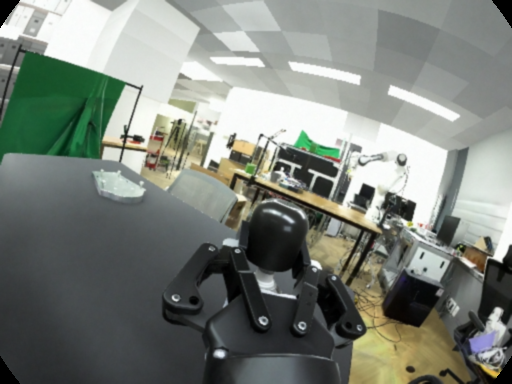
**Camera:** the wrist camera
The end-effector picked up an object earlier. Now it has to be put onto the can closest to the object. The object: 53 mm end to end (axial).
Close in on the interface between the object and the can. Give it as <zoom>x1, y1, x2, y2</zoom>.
<zoom>220, 190, 320, 290</zoom>
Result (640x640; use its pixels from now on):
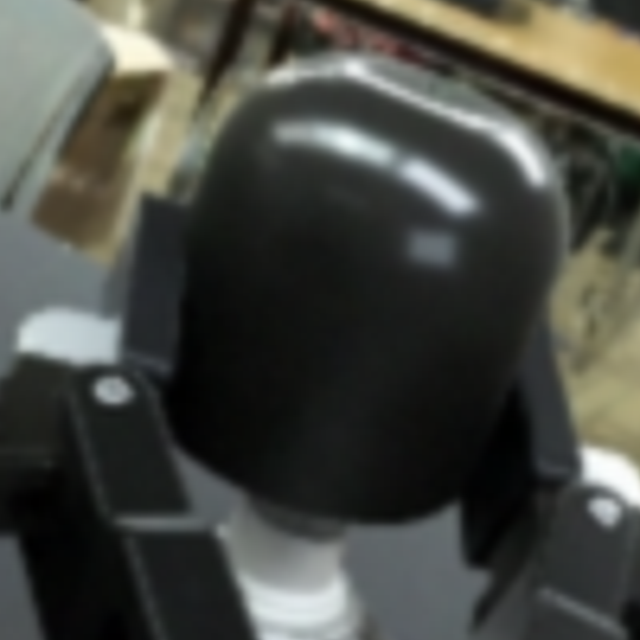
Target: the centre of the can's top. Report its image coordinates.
(298, 508)
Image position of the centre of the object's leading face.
(300, 415)
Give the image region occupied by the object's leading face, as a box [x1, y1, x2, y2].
[128, 322, 465, 525]
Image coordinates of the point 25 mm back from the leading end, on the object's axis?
(360, 270)
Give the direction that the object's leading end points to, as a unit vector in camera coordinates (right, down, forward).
[-0.32, 0.92, 0.22]
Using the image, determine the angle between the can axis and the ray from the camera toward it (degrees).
62
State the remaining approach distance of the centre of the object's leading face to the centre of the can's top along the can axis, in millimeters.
11.9 mm
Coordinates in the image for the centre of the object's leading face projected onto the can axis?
(327, 442)
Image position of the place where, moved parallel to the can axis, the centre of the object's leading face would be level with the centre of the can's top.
(272, 481)
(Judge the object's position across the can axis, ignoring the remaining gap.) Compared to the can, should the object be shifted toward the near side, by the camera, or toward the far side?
Toward the near side, 5.0 mm.
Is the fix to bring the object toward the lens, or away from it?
Toward the lens, 5.0 mm.
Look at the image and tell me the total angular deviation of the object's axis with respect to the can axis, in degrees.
3
